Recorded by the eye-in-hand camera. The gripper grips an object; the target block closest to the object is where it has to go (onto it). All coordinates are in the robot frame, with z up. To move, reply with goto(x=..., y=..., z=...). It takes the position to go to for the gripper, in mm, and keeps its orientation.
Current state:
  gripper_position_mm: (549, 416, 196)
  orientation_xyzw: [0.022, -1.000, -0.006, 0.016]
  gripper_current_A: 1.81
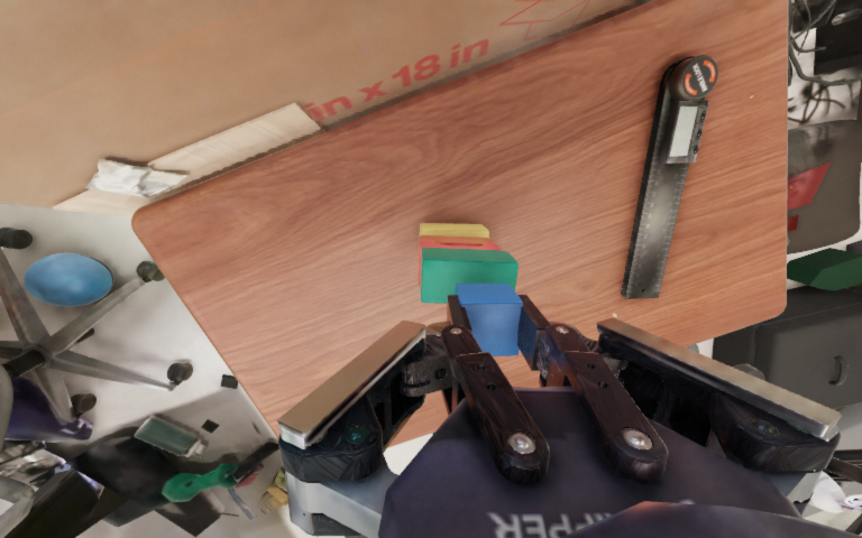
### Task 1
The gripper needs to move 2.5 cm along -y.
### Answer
goto(x=549, y=391, z=196)
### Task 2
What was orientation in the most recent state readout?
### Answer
[0.022, -1.000, -0.006, 0.016]
